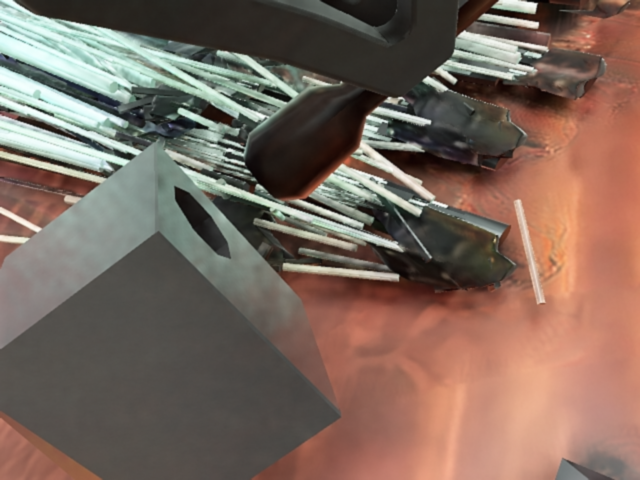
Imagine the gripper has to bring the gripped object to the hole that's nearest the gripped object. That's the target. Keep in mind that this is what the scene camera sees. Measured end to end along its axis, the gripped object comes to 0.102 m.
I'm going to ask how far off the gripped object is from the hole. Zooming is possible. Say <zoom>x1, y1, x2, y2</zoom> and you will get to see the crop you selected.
<zoom>160, 0, 480, 320</zoom>
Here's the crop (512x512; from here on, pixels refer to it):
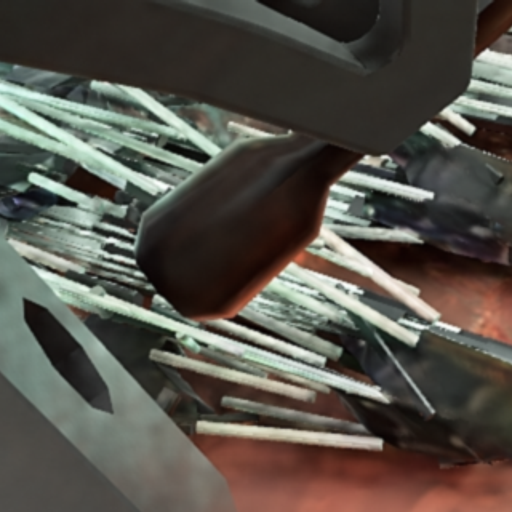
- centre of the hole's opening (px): [68, 356]
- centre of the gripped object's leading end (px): [164, 286]
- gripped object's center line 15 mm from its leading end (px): [251, 211]
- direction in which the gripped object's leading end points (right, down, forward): [-0.76, 0.62, 0.20]
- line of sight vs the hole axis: 76°
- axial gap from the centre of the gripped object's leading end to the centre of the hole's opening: 18.0 mm
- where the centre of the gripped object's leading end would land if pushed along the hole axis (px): [57, 366]
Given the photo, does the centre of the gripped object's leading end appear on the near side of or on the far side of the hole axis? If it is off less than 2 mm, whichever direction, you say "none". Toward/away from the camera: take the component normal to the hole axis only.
near side
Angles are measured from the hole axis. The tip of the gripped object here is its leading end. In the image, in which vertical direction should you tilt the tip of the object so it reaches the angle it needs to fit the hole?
Up
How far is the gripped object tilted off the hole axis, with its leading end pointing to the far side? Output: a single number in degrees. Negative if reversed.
4
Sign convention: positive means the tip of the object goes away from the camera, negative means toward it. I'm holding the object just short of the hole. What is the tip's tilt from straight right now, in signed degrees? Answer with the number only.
4
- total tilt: 6°
